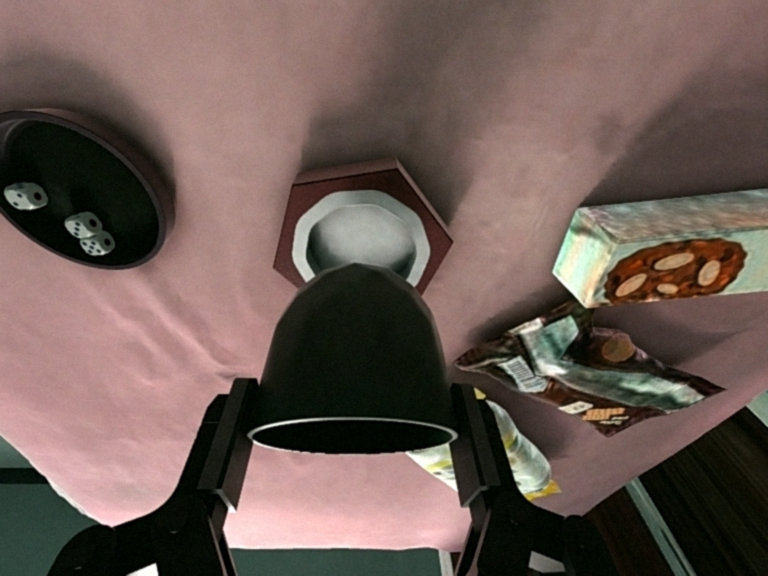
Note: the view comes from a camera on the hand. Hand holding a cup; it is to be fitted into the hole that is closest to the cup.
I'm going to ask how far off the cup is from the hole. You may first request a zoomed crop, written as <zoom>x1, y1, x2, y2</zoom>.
<zoom>160, 120, 570, 530</zoom>
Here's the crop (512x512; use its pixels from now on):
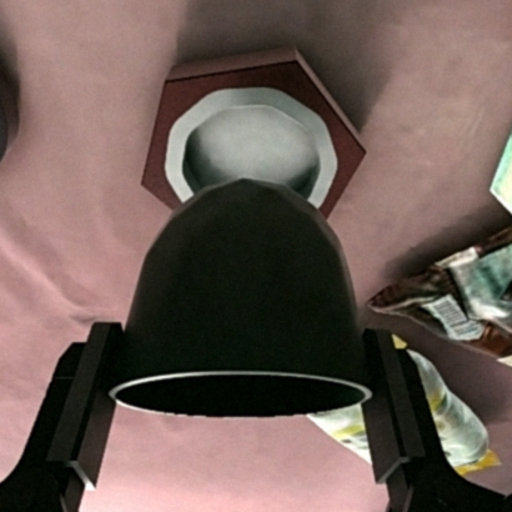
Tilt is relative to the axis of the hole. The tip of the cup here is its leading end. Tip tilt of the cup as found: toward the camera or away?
As found, the tip is tilted 18.6° toward the camera.
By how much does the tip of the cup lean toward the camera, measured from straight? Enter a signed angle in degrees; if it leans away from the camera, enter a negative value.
18.6°
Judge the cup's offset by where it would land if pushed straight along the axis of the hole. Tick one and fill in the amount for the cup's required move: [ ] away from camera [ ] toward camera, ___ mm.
Toward camera, 1.3 mm
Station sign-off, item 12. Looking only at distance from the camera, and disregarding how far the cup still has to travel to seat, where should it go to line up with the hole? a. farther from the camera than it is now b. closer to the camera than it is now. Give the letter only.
b
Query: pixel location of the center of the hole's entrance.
[251, 169]
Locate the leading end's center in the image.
[249, 212]
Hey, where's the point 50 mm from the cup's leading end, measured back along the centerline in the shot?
[245, 339]
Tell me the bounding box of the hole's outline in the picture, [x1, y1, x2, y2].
[182, 104, 320, 222]
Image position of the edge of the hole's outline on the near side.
[254, 103]
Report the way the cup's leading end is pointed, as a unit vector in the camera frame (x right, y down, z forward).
[-0.01, -0.83, 0.56]
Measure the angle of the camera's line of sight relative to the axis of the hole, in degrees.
31.7 degrees
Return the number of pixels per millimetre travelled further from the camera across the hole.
1.9
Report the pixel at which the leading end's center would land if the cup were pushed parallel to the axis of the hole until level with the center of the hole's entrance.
[251, 172]
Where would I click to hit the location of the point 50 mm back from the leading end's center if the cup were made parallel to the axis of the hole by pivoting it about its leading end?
[245, 315]
